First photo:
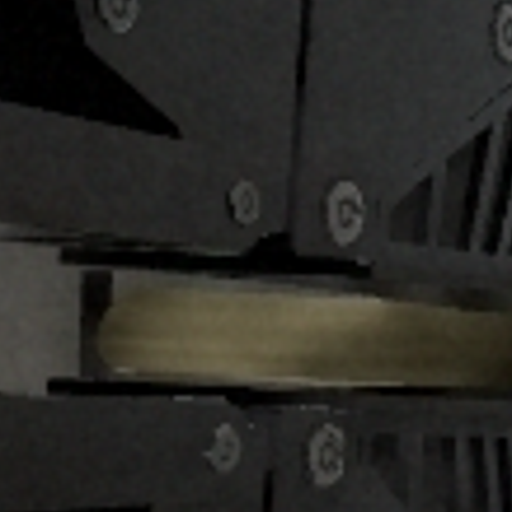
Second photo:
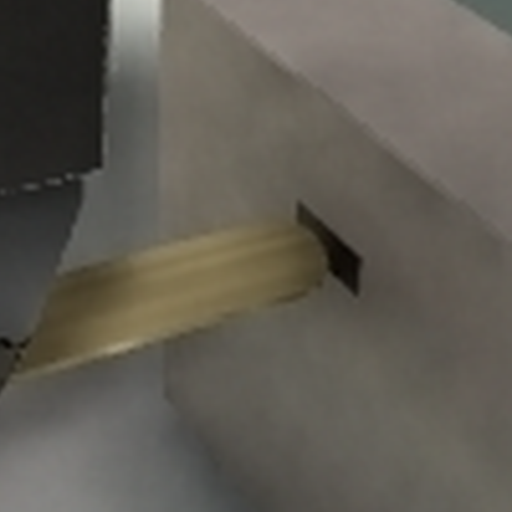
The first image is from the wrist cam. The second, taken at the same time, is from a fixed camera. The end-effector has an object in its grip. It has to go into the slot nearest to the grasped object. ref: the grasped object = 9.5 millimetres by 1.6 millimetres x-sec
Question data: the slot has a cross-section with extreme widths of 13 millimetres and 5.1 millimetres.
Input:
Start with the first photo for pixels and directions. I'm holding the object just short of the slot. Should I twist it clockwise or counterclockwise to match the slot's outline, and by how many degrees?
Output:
Counterclockwise, 22 degrees.
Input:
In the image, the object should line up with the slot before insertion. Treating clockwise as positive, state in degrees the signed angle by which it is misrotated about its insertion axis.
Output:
+22°
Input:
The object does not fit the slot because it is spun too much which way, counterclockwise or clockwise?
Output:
clockwise
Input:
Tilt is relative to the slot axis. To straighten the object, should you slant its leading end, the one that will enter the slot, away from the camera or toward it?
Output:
toward
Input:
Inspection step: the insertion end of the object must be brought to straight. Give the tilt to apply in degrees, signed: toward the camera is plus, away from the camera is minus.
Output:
2°
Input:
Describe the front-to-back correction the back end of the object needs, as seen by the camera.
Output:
Leaning away from the camera
